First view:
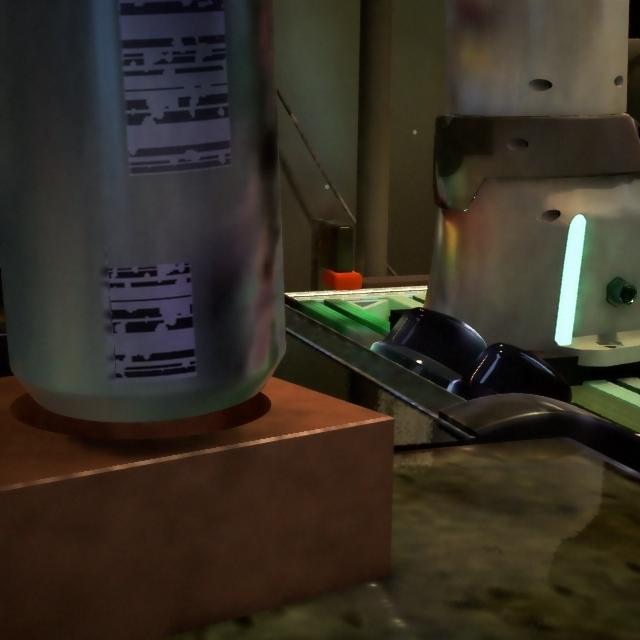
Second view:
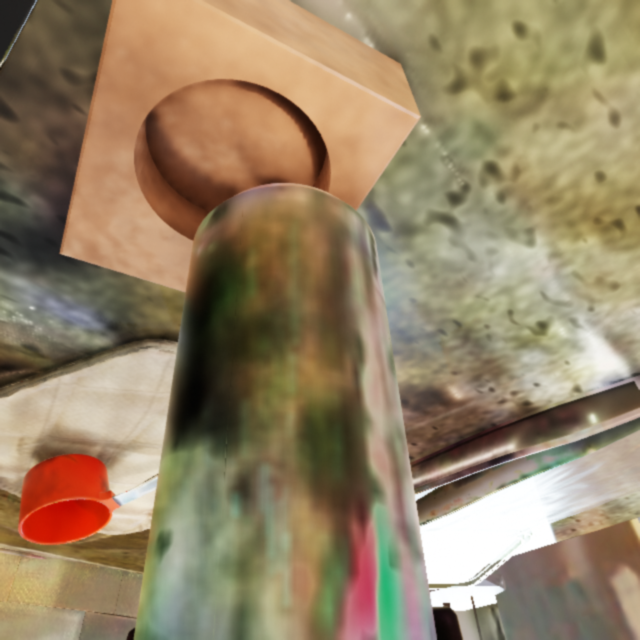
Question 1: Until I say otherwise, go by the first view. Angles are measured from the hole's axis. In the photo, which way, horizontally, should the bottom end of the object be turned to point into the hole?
Left
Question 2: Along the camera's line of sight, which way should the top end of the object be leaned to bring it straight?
Away from the camera
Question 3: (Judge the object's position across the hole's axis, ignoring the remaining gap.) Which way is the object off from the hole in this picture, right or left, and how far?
Right, 2.1 mm
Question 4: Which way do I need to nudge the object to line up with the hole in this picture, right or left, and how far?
Left, 2.1 mm
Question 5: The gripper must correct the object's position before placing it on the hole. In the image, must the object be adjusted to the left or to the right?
To the left
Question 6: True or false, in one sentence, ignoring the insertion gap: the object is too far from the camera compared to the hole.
False, it is not too far from the camera.
